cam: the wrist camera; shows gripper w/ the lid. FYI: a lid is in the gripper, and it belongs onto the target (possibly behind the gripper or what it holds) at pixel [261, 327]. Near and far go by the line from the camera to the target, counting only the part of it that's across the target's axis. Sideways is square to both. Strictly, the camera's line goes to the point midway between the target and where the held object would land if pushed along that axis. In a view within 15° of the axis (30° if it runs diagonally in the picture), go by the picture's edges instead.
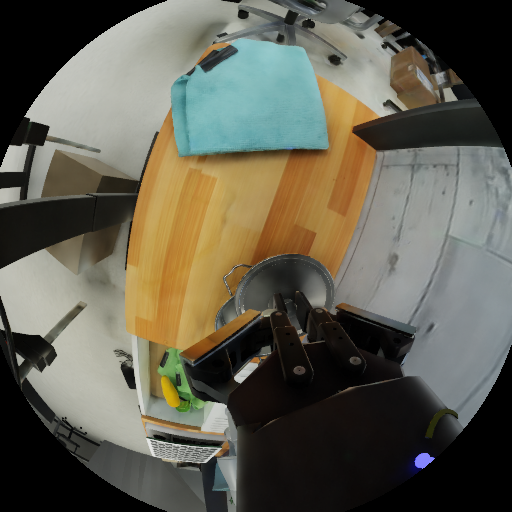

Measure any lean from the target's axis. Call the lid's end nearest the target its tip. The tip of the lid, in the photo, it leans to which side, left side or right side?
right

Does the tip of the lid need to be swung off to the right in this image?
No.

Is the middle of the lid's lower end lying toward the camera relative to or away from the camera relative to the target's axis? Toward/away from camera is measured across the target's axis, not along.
Toward

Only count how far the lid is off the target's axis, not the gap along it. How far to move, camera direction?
24.4 mm away from the camera.

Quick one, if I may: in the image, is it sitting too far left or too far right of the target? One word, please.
right

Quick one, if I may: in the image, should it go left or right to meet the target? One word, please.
left

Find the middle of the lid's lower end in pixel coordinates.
(286,301)

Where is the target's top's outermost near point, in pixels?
(243,290)

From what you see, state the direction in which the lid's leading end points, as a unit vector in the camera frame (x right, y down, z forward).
[-0.02, -0.33, 0.94]

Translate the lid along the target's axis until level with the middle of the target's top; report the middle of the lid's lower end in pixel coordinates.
(284,297)
